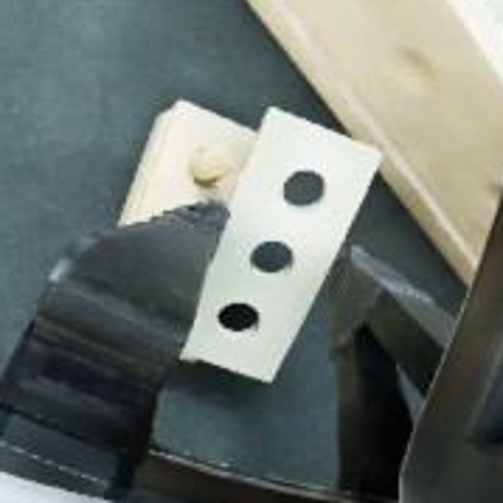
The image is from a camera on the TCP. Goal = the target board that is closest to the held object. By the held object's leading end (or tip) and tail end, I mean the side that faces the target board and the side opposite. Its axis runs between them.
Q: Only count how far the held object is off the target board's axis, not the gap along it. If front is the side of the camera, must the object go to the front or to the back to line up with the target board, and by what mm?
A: To the front, 15.2 mm.
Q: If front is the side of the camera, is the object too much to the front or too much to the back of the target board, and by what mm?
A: Too much to the back, 15.2 mm.
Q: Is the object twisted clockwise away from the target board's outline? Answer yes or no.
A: No
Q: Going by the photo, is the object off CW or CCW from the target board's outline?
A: It's off 2° CCW.
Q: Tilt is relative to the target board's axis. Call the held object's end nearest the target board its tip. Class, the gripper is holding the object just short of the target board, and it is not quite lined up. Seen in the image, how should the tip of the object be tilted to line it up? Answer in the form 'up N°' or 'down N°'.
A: down 23°
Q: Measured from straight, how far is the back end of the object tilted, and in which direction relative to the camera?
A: 22°, toward the camera
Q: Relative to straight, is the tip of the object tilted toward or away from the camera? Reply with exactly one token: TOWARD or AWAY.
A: AWAY
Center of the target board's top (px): [186, 233]
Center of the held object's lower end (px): [269, 252]
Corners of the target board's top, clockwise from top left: [180, 96], [269, 137], [195, 367], [93, 335]
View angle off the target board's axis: 20°
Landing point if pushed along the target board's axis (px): [236, 250]
